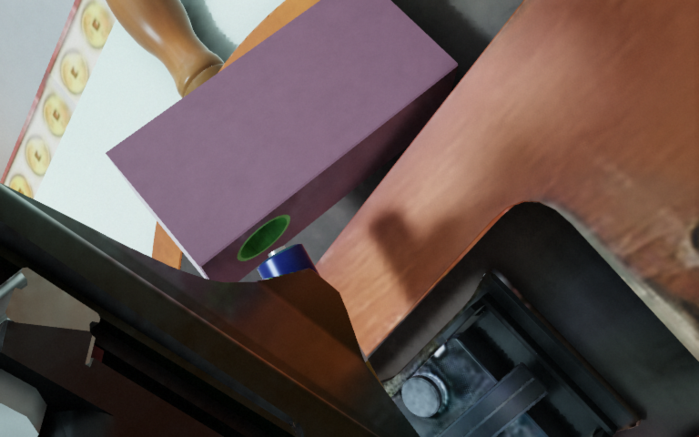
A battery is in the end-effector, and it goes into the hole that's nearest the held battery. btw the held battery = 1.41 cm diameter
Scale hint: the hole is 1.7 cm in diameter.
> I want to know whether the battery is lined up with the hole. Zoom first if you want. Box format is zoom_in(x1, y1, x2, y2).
zoom_in(200, 200, 310, 310)
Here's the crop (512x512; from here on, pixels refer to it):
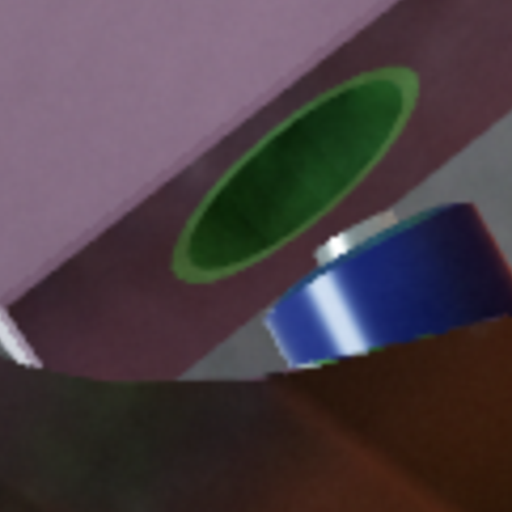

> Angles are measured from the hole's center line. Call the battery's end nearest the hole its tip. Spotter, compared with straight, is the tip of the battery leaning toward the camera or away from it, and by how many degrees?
Toward the camera, 11°

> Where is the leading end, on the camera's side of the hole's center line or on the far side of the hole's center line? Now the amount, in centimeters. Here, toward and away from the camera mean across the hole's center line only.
Camera's side, 0.88 cm

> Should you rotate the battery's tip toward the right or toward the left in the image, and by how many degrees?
Toward the left, 12°

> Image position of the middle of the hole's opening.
[297, 176]

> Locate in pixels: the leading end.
[353, 232]

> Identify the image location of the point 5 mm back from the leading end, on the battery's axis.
[394, 305]

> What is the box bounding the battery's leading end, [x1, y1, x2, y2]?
[265, 182, 440, 282]

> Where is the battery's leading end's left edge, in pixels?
[264, 282]

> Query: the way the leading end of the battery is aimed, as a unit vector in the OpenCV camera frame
[-0.50, -0.86, 0.09]

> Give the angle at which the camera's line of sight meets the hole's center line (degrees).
72°

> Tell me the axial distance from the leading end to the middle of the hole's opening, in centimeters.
0.79 cm

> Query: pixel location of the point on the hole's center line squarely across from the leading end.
[376, 267]

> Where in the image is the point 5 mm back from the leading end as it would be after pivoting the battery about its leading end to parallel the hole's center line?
[406, 293]

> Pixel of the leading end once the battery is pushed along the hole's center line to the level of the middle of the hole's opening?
[270, 138]
